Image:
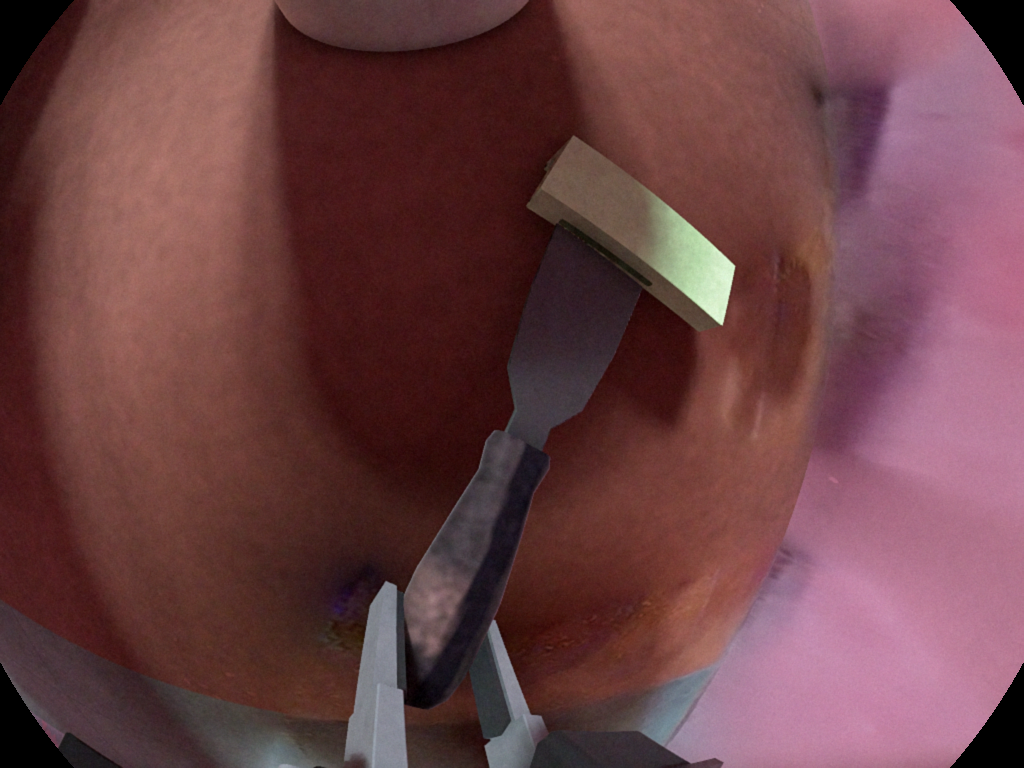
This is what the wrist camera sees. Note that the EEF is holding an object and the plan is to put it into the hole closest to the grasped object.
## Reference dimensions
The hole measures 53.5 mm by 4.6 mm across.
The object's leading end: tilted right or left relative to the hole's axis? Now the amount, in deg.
1 deg left
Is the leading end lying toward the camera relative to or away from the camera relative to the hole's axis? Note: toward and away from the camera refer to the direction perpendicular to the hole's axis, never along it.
Toward
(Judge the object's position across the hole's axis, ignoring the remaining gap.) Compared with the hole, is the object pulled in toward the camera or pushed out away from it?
Pulled in
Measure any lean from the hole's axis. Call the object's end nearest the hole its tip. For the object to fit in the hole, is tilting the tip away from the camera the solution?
No
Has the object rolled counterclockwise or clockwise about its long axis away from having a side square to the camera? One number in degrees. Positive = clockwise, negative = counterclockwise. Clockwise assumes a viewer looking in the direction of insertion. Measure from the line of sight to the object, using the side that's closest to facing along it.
22
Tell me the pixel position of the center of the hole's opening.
(607, 253)
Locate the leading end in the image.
(601, 255)
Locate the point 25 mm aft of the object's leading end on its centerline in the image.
(584, 297)
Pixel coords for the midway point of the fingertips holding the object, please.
(434, 616)
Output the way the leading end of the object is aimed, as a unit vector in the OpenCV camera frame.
[0.40, -0.86, 0.33]
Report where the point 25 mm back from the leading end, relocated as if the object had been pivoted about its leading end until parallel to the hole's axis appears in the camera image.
(582, 300)
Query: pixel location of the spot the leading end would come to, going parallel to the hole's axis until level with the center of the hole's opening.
(604, 248)
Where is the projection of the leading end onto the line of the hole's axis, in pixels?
(604, 261)
